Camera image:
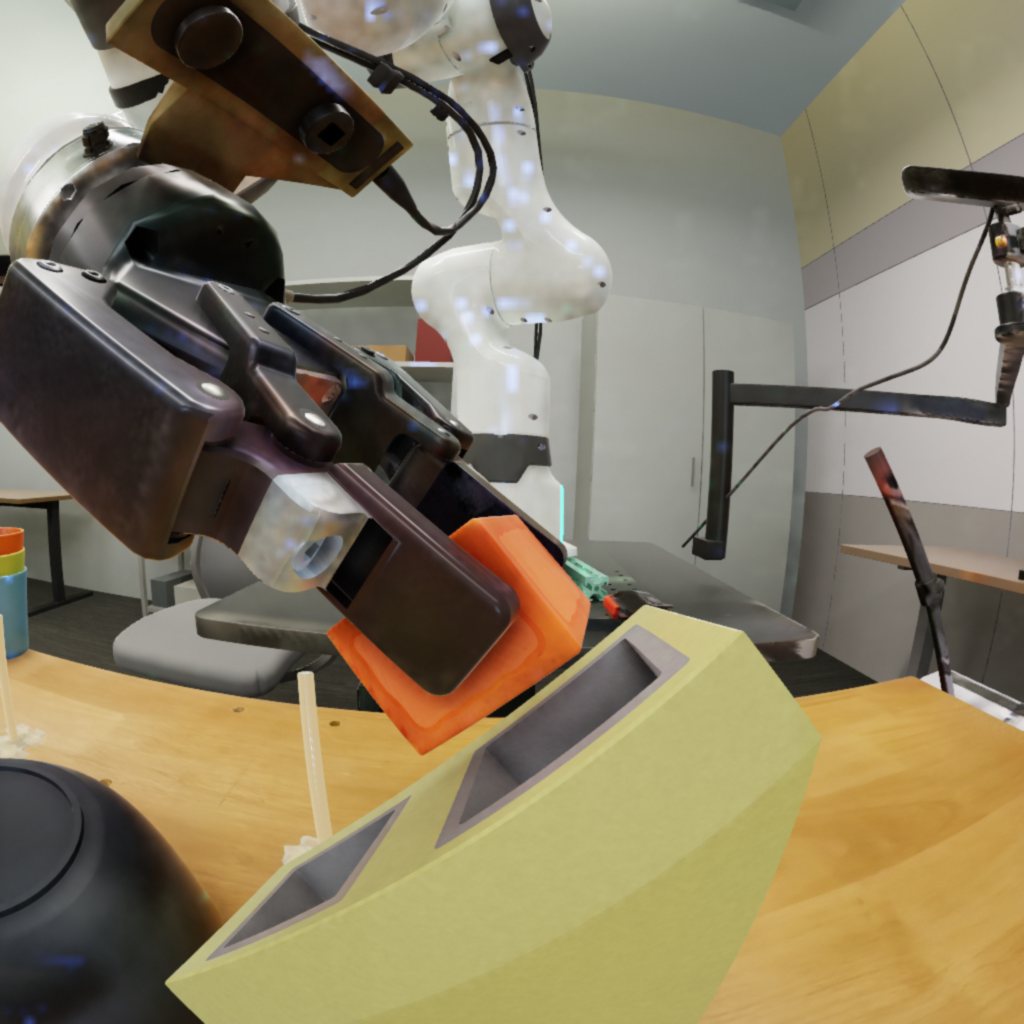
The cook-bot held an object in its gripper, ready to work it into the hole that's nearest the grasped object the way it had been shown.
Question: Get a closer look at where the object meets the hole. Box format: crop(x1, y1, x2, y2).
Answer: crop(270, 430, 730, 890)
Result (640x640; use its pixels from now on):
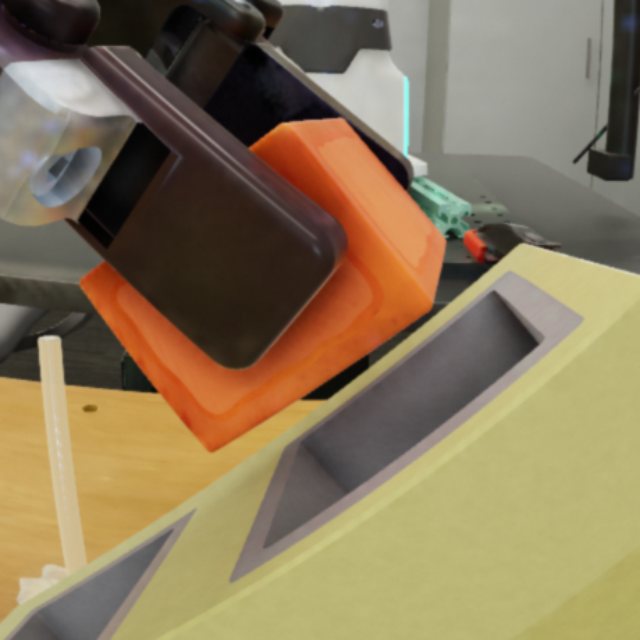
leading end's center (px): (342, 341)
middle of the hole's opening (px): (399, 402)
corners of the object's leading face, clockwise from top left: (279, 362), (448, 241), (439, 305), (208, 457)
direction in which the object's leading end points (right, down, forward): [0.62, 0.78, -0.10]
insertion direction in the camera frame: [0.64, 0.76, -0.14]
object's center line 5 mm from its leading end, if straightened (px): (320, 315)
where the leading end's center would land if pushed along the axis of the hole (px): (389, 396)
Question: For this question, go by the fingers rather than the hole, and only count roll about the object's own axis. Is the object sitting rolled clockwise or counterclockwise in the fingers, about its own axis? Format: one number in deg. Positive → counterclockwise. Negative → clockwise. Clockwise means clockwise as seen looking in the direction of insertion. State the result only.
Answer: 8
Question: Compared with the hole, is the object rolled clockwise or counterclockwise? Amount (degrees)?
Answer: 11° clockwise
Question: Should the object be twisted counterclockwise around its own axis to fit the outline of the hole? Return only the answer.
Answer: yes
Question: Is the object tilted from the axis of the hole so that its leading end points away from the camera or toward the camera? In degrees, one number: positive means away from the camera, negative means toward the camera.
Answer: 3
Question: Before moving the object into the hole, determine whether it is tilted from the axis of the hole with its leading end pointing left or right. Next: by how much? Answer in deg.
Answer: 1° left
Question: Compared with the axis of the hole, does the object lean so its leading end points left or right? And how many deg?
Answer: 1° left
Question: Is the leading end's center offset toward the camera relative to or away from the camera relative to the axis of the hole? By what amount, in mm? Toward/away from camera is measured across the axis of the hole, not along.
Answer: 7.2 mm away
